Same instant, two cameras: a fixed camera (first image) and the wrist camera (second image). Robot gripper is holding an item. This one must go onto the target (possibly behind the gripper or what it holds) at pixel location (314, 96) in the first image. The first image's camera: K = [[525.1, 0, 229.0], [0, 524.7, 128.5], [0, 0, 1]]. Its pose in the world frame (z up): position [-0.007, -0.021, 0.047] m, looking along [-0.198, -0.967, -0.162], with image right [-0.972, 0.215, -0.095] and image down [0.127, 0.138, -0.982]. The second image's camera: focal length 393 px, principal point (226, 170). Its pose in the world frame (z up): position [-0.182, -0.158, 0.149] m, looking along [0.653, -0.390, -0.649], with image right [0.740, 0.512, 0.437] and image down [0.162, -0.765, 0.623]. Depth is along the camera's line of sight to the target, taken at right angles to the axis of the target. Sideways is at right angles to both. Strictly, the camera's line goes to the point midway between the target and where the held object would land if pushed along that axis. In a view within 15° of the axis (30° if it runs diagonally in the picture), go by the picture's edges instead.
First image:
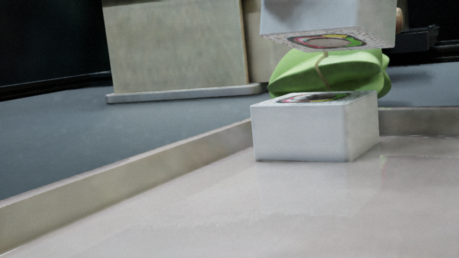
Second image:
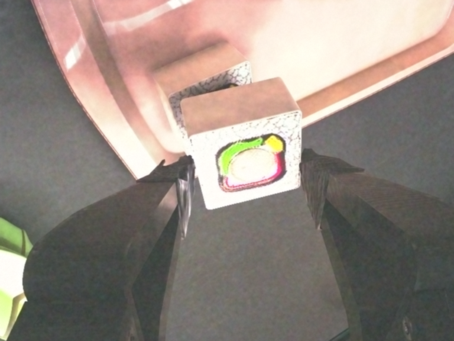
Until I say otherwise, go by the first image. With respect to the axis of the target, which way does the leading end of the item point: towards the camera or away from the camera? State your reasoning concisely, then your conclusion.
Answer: If it were straight, the item would be seen about 89° from end-on
It's seen about 101° from end-on
Its back end leans 101 - 89 = 12° away from the camera, so its leading end points towards the camera
=> Towards

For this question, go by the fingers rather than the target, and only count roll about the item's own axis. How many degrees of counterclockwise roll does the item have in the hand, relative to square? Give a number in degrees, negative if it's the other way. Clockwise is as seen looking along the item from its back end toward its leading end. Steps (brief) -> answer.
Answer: Across its leading end, its midline runs from (283, 46) to (378, 40)
Square in the fingers, that would run from (286, 47) to (376, 38)
So it's rolled about 6° counterclockwise
=> 6

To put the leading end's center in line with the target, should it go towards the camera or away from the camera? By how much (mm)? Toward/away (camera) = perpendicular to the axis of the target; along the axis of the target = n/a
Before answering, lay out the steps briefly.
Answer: The first image: leading end at (328, 43), target at (314, 96)
The second image: leading end at (236, 127), target at (218, 114)
Let g be the gap along the axis, d the offset away from the first image's camera, and s the offset to the right in the first image
s ≈ 6.2 mm
In the first image it looks 18.8 mm out along the axis: 0.99 g + 0.11 d = 18.8
In the second image it looks 2.0 mm across the axis (right is positive): -1.0 d - 0.06 s = 2.0
Solving: g = 19.3 mm, d = -2.4 mm
=> Away, 2.4 mm

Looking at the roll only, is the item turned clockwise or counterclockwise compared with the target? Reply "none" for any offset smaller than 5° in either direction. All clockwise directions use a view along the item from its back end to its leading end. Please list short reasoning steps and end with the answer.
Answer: Across its leading end, its midline runs from (283, 46) to (378, 40)
Matched to the target, that would run from (281, 45) to (379, 40)
So it's rolled about 3° clockwise
=> none

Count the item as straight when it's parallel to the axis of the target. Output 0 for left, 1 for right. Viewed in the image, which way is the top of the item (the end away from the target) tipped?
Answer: 1

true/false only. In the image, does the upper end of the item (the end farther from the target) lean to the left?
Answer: false

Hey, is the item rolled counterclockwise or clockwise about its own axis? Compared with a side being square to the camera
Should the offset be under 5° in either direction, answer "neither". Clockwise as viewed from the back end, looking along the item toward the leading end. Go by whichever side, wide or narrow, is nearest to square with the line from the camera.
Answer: Clockwise
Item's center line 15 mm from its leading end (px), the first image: (330, 2)
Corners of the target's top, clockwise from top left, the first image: (247, 104), (290, 91), (378, 88), (345, 102)
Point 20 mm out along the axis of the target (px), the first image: (310, 42)
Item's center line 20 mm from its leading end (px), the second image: (249, 163)
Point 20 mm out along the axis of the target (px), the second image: (240, 141)
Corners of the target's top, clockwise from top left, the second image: (166, 96), (251, 59), (260, 128), (189, 162)
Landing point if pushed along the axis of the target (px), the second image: (215, 102)
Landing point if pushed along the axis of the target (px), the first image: (331, 95)
